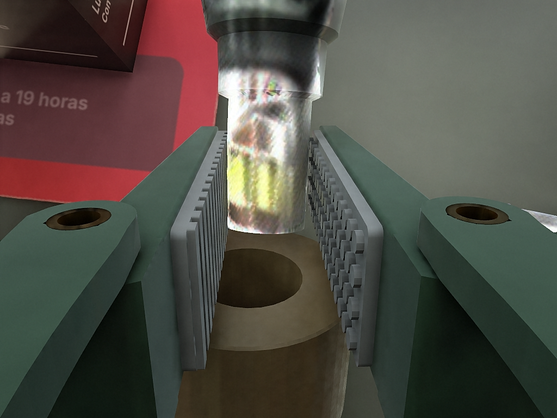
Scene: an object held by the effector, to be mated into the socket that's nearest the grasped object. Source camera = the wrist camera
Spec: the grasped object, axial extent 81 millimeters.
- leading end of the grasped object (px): (264, 226)
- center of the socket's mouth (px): (249, 274)
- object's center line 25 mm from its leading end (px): (268, 126)
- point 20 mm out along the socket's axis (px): (248, 200)
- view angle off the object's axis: 80°
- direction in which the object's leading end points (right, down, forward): [-0.04, 0.99, 0.13]
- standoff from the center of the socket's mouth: 9.7 mm
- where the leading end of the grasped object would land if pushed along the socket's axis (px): (264, 259)
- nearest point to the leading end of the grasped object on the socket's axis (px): (249, 240)

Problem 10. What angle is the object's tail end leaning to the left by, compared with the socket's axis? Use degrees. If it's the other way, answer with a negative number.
-2

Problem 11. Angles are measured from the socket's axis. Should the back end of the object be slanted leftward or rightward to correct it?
It should be slanted leftward.

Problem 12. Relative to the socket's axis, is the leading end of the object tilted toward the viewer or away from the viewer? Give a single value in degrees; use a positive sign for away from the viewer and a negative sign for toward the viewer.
-17

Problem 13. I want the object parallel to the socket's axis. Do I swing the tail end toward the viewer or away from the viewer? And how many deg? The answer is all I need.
17° toward

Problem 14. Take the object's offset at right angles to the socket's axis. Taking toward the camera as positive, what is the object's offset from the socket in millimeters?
-7.5 mm

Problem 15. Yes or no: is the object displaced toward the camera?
No
